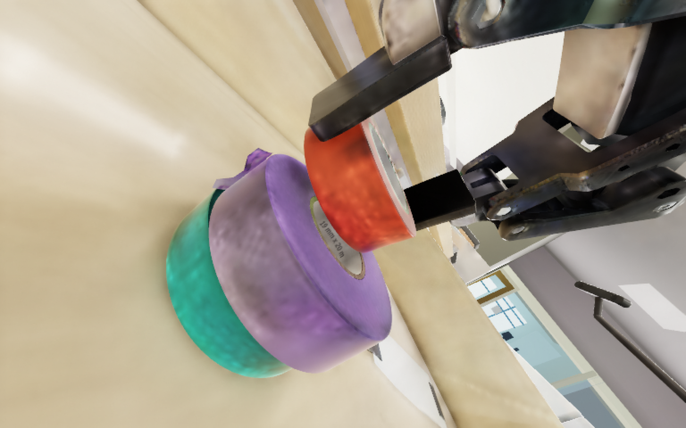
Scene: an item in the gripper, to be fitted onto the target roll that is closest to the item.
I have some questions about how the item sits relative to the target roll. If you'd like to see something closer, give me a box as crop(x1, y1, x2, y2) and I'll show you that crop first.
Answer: crop(50, 0, 450, 400)
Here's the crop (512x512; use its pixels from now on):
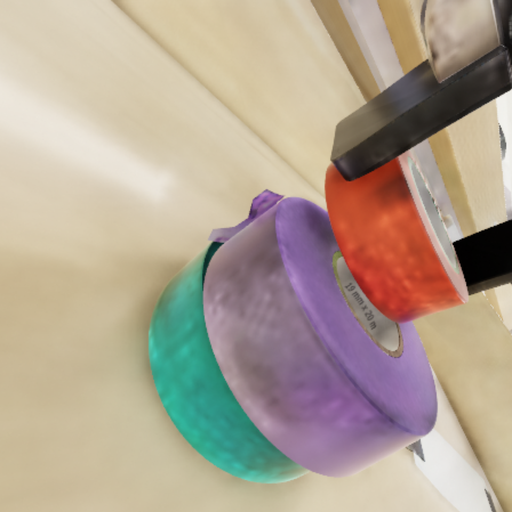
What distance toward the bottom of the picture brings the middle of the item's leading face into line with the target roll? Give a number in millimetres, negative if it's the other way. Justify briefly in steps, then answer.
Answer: Leading end at (377, 242), target roll at (371, 299)
Gap along the axis ≈ 9.0 mm
Pushed straight on, it lands at (353, 258)
Its miss has a component of 44.1 px toward the top of the picture
Scale that way ≈ 3.29 px/mm
Offset = 44.1 / 3.29 = 13.4 mm
Answer: +13.4
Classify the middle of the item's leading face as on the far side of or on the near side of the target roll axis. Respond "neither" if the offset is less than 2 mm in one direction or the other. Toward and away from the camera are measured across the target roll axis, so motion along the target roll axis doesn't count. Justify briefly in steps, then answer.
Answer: Leading end at (377, 242), target roll at (371, 299)
Gap along the axis ≈ 9.0 mm
Pushed straight on, it lands at (353, 258)
Its miss has a component of 7.8 px to the far side
Scale that way ≈ 0.9 px/mm
Offset = 7.8 / 0.9 = 8.7 mm
Answer: far side
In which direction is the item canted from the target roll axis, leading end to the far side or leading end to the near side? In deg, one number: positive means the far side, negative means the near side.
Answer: +9
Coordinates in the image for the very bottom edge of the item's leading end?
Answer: (410, 319)
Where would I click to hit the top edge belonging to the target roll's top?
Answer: (302, 194)
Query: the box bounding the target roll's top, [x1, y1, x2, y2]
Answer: [274, 195, 438, 435]
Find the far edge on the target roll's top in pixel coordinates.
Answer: (388, 280)
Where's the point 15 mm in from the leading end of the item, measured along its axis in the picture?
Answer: (421, 222)
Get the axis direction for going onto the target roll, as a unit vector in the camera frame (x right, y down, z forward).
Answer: [-0.82, 0.53, 0.23]
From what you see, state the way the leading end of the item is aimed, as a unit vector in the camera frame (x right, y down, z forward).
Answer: [-0.86, 0.35, 0.37]
